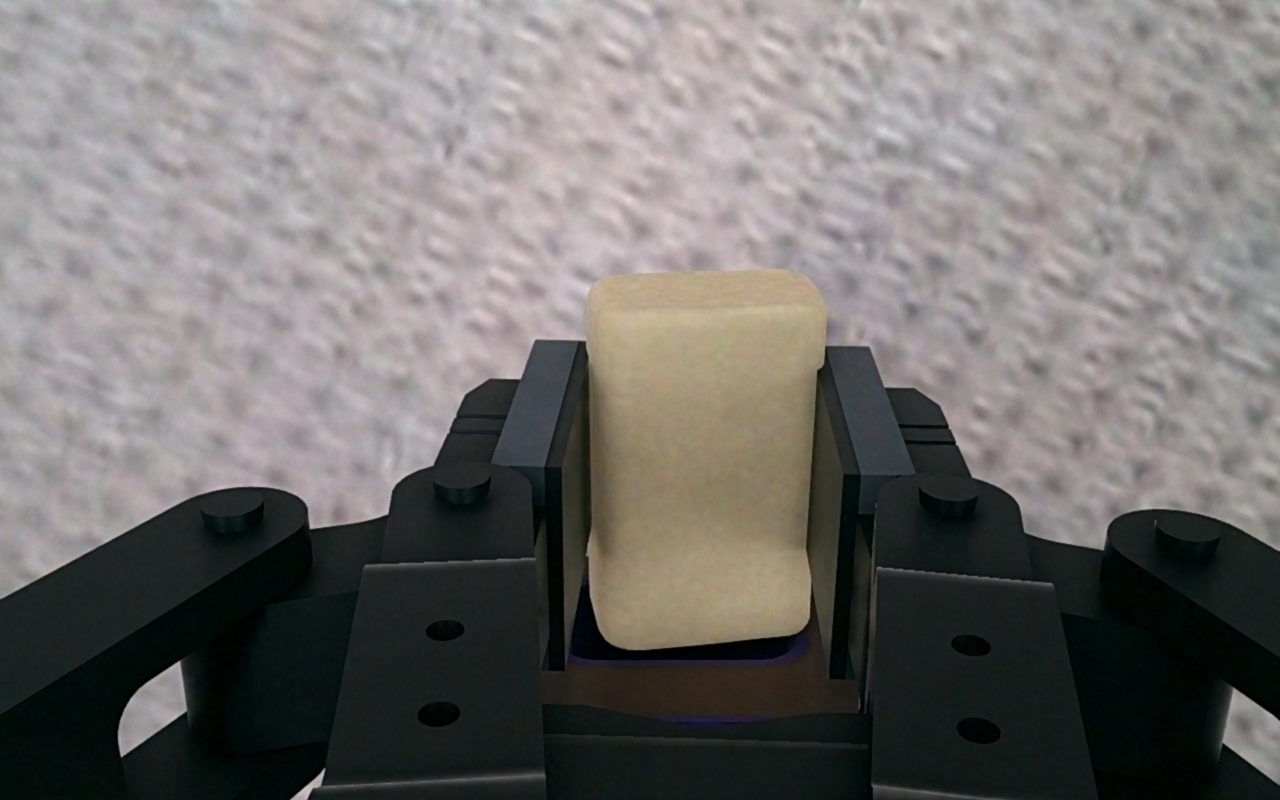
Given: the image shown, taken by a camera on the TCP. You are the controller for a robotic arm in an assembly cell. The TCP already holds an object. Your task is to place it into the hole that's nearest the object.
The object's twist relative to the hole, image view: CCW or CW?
CCW
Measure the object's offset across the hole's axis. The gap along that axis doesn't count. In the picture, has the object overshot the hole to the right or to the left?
It has overshot to the right.
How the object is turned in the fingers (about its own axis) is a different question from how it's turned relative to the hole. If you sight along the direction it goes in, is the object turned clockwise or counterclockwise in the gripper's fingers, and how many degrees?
Counterclockwise, 11 degrees
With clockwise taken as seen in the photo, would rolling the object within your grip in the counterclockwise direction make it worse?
Yes
